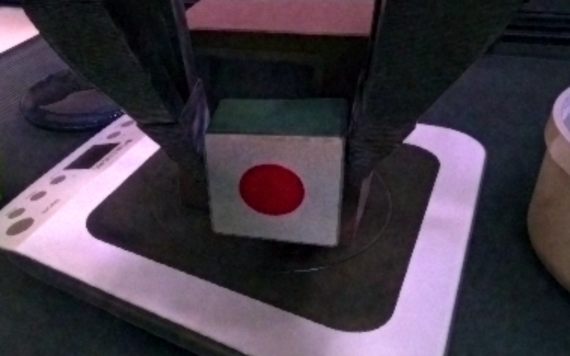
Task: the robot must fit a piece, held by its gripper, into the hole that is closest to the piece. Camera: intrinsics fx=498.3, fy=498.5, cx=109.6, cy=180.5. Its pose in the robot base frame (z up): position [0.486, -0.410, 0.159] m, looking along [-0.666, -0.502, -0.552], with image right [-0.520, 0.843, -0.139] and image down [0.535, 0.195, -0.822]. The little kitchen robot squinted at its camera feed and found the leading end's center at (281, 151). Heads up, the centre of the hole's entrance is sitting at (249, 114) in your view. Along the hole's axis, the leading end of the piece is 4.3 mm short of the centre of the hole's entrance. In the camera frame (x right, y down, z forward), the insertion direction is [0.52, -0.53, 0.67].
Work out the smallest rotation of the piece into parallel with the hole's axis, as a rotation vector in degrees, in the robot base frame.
[0, 0, -9]
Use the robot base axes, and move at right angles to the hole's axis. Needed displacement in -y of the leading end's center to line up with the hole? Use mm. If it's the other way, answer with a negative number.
12
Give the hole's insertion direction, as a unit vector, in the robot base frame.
[-1.00, 0.00, 0.00]
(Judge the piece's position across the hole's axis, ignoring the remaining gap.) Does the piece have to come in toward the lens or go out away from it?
in
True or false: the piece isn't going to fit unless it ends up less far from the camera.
True
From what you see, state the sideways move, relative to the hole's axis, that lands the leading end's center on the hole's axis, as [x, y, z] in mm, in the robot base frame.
[0.0, -12.1, 9.4]
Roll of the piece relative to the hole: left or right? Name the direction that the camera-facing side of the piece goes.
left
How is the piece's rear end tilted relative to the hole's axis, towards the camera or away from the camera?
towards
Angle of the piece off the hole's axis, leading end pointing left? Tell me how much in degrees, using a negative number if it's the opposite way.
8
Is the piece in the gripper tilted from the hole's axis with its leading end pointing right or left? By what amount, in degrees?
left, 8°
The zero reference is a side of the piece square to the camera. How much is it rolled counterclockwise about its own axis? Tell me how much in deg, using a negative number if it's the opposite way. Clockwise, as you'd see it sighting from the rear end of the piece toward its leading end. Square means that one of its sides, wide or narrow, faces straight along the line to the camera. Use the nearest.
12
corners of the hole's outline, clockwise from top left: (192, 54), (315, 62), (305, 174), (197, 155)
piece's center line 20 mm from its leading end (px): (271, 187)
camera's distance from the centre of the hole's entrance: 17.2 cm
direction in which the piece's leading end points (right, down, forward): [0.39, -0.56, 0.73]
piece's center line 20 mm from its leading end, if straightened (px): (261, 185)
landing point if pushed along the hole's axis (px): (284, 145)
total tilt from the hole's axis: 9°
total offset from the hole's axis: 15 mm
